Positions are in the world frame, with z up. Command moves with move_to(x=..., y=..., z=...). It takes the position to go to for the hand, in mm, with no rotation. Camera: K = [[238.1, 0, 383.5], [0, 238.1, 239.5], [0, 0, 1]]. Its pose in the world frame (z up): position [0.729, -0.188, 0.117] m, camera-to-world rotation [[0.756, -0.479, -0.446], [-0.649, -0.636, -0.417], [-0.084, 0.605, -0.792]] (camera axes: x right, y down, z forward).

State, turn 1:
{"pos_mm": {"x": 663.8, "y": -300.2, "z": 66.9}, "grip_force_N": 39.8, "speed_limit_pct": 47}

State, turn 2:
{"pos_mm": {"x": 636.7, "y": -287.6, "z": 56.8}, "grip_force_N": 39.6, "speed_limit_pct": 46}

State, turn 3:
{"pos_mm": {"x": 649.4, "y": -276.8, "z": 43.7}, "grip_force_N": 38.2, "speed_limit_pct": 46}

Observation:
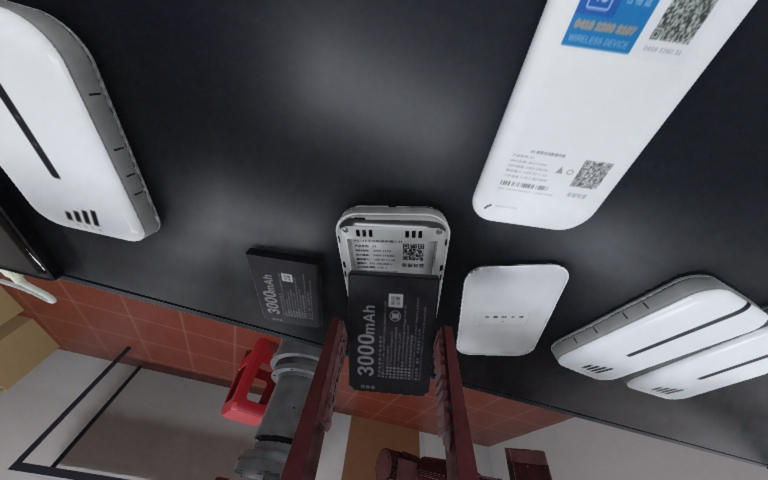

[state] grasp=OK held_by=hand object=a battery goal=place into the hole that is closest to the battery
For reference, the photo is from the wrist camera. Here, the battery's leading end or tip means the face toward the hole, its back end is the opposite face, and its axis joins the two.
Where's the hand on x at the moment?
649.4

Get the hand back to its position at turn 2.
move_to(x=636.7, y=-287.6, z=56.8)

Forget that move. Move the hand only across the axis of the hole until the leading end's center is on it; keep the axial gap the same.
move_to(x=656.0, y=-267.8, z=43.7)

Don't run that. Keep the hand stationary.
move_to(x=649.4, y=-276.8, z=43.7)

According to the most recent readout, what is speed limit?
46%
